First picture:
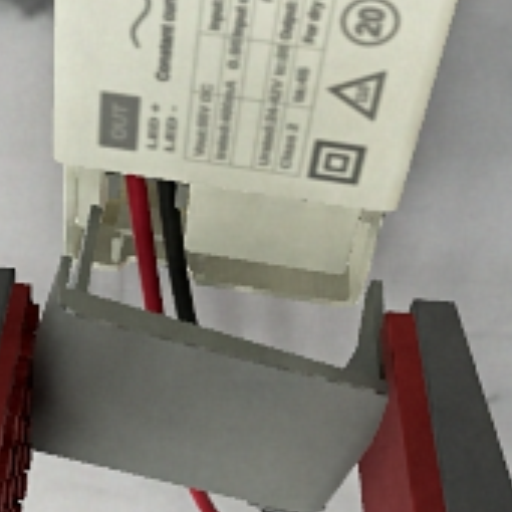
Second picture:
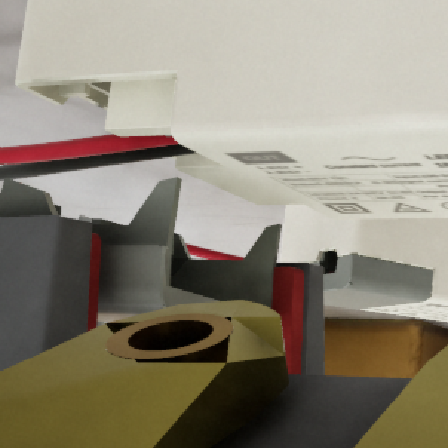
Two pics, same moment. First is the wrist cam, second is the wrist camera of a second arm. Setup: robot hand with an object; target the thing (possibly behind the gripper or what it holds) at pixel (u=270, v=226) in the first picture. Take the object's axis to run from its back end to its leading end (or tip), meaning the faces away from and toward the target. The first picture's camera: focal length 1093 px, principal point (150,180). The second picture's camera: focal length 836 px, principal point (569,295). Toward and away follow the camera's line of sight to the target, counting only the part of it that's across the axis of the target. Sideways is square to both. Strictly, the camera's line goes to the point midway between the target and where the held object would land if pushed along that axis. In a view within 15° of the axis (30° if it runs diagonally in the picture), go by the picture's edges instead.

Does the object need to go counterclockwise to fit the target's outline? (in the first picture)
Yes
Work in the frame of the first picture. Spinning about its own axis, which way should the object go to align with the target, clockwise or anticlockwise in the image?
It should go anticlockwise.
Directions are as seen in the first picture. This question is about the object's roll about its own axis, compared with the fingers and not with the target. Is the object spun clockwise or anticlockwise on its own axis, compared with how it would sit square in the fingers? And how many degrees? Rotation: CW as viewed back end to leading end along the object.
Clockwise, 13.4°
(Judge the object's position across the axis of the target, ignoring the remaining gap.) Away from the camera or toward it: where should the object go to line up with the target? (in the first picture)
Toward it
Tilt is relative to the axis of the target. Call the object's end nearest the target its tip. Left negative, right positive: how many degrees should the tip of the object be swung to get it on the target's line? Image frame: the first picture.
4.1°
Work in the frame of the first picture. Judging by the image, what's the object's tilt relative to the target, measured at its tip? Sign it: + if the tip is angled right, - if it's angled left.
-4.1°
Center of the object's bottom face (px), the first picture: (210,303)
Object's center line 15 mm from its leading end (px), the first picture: (205,402)
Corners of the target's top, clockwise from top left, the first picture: (190,173), (366,199), (346,278), (181,252)
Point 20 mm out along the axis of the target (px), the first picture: (257,355)
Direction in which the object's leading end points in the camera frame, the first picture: [0.08, -0.65, 0.76]
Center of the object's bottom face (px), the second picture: (163,202)
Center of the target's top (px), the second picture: (254,187)
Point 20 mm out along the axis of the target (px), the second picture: (240,320)
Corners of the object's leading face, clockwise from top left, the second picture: (4,172), (177,176), (282,224), (152,221)
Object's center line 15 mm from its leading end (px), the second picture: (155,305)
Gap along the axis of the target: 3.6 mm
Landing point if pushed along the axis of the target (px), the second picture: (166,178)
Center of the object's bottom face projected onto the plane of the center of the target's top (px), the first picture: (213,282)
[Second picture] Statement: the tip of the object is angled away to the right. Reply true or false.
false
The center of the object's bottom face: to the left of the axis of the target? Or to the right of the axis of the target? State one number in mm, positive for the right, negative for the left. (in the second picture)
-12.0
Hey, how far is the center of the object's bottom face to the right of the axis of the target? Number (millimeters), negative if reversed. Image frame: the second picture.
-12.0
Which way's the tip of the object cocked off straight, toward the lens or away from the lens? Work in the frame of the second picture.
Toward
